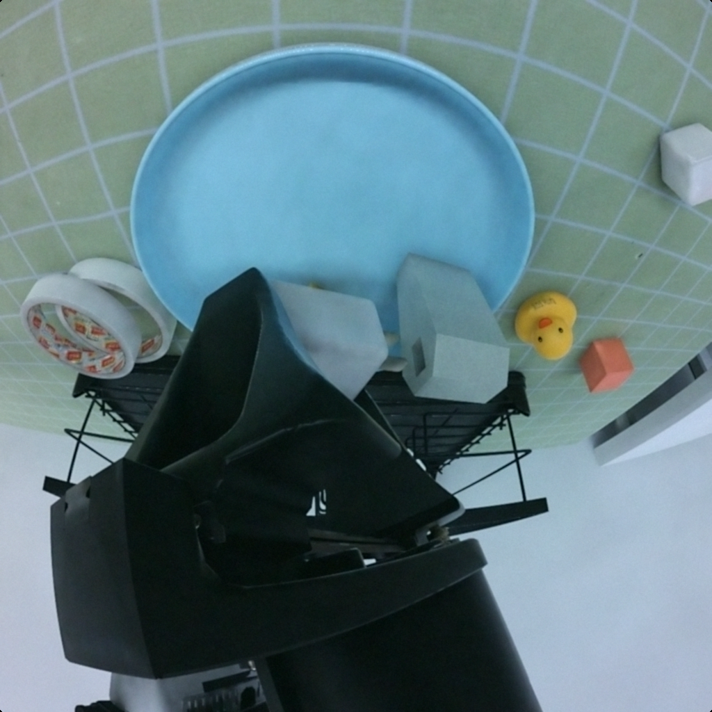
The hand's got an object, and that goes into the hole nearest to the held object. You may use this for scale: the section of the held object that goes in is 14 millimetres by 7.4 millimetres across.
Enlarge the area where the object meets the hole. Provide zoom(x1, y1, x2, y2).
zoom(260, 220, 480, 440)
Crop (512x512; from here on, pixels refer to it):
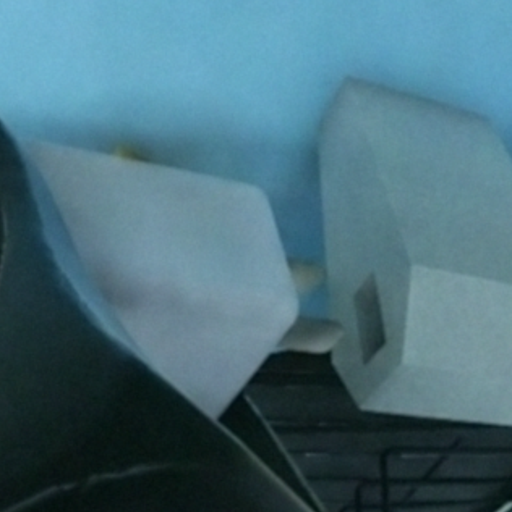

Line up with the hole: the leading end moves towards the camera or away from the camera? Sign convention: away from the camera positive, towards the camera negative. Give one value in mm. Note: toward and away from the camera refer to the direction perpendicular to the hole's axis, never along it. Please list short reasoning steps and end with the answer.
Leading end at [327, 308], hole at [369, 318]
Gap along the axis ≈ 7.8 mm
Pushed straight in, it lands at [368, 314]
Its miss has a component of 1.5 px away from the camera
Scale that way ≈ 2.52 px/mm
Offset = 1.5 / 2.52 = 0.6 mm
=> -0.6

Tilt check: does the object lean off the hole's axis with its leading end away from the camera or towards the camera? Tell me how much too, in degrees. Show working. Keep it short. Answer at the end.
If it were straight, the object would be seen about 67° from end-on
It's seen about 57° from end-on
Its tail end leans 67 - 57 = 10° towards the camera, so its leading end points away from the camera
=> Away, 10°

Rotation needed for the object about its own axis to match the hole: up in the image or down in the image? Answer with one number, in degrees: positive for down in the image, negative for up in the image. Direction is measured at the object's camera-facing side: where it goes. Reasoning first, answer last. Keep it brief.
Across its leading end, its midline runs from [317, 277] to [338, 341]
Matched to the hole, that would run from [319, 275] to [335, 343]
So it's rolled about 6° up in the image
=> 6

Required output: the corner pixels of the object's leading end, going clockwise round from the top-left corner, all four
[327, 264], [349, 328], [327, 353], [308, 290]

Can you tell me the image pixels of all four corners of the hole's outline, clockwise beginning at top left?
[373, 269], [386, 342], [363, 367], [353, 296]

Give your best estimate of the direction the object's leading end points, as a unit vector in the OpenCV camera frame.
[0.89, 0.13, 0.43]
